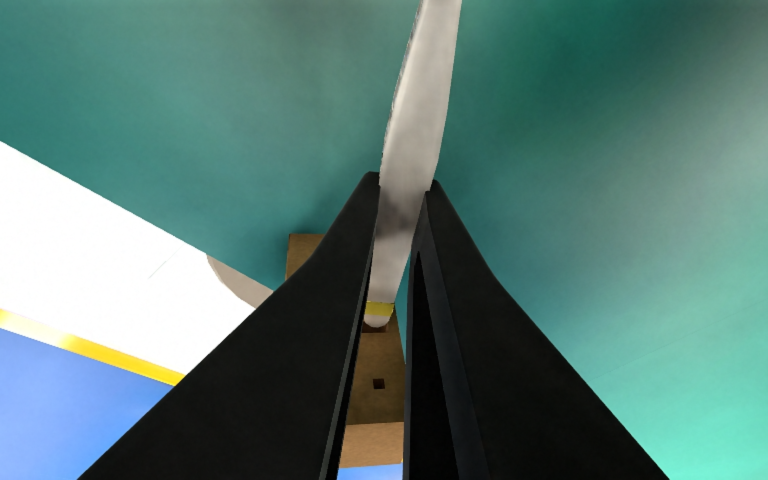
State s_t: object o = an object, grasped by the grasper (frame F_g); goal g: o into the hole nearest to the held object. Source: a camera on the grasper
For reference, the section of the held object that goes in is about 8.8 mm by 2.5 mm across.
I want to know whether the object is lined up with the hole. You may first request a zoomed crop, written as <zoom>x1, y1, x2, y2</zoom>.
<zoom>320, 220, 450, 350</zoom>
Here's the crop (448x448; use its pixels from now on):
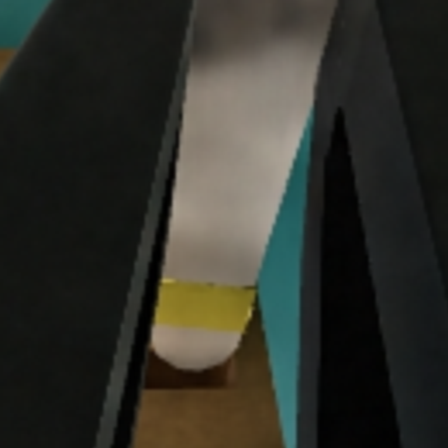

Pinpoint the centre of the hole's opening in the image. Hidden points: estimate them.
(180, 368)

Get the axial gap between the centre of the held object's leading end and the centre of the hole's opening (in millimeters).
1

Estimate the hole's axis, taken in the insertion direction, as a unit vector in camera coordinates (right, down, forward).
[-0.12, 0.76, 0.64]

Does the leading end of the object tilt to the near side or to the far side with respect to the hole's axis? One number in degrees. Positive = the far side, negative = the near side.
15.3

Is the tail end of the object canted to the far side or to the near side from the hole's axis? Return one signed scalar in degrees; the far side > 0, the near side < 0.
-15.3

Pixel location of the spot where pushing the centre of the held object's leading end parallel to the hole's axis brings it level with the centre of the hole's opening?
(188, 369)

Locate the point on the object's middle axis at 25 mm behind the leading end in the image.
(211, 240)

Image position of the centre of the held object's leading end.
(190, 359)

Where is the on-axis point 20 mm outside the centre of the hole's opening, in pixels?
(203, 228)

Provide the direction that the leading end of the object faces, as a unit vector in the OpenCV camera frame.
[-0.09, 0.56, 0.82]
